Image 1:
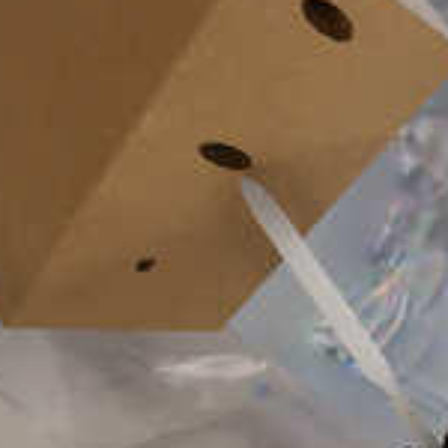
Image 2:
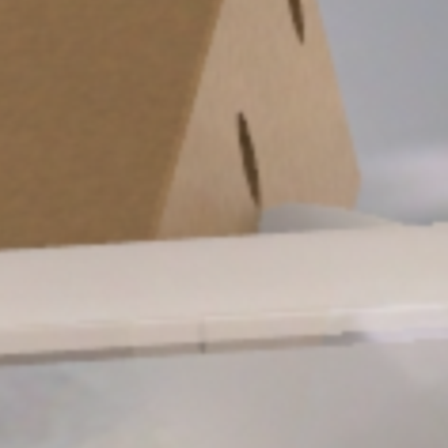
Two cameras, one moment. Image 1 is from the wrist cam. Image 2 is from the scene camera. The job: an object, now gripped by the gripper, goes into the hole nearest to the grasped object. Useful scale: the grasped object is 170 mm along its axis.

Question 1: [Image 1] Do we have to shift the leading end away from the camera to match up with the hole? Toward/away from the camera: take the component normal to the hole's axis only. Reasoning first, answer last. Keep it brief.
Image 1: leading end at (244, 178), hole at (226, 156)
Image 2: leading end at (260, 222), hole at (249, 160)
Let g be the gap along the axis, d the offset away from image 1's camera, and s the offset to the right in image 1
s ≈ 0.6 mm
In image 1 it looks 3.5 mm out along the axis: 0.78 g + 0.63 d = 3.5
In image 2 it looks 5.1 mm across the axis (down is positive): 0.99 d - 0.13 s = 5.1
Solving: g = 0.3 mm, d = 5.2 mm
So: No
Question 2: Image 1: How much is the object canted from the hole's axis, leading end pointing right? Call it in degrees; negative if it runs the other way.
-4
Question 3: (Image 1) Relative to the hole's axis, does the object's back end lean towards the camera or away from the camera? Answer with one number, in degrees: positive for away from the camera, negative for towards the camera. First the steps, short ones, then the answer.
If it were straight, the object would be seen about 53° from end-on
It's seen about 71° from end-on
Its back end leans 71 - 53 = 18° away from the camera, so its leading end points towards the camera
So: +18
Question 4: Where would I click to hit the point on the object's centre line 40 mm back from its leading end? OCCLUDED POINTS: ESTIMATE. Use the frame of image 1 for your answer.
(412, 420)
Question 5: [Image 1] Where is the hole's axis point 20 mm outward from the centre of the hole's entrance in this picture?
(298, 275)
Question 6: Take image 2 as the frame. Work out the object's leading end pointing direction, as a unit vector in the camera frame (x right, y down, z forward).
[-0.95, -0.24, 0.21]
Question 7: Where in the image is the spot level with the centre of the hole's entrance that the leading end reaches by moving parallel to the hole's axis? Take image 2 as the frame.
(255, 222)
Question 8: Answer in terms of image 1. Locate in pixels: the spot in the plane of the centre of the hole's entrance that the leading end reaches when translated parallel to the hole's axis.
(243, 176)
